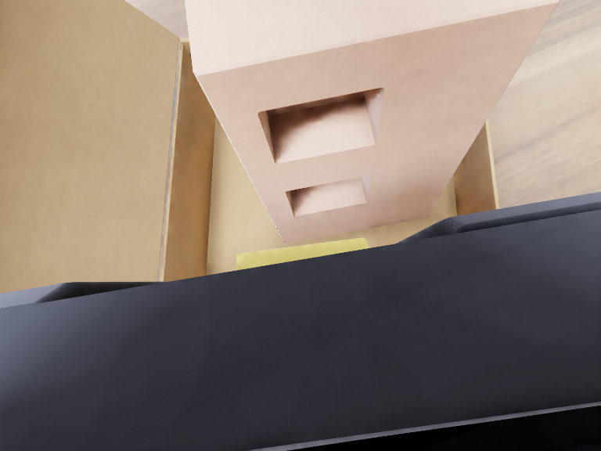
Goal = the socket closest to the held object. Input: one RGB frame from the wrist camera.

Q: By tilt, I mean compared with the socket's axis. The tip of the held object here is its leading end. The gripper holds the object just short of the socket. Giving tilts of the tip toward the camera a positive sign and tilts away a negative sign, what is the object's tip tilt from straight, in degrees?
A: -5°

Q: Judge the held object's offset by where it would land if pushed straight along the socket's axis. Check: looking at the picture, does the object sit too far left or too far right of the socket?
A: Too far left

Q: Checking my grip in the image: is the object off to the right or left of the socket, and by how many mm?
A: Left, 12.5 mm

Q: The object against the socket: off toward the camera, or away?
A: toward the camera

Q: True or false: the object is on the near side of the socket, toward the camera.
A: True
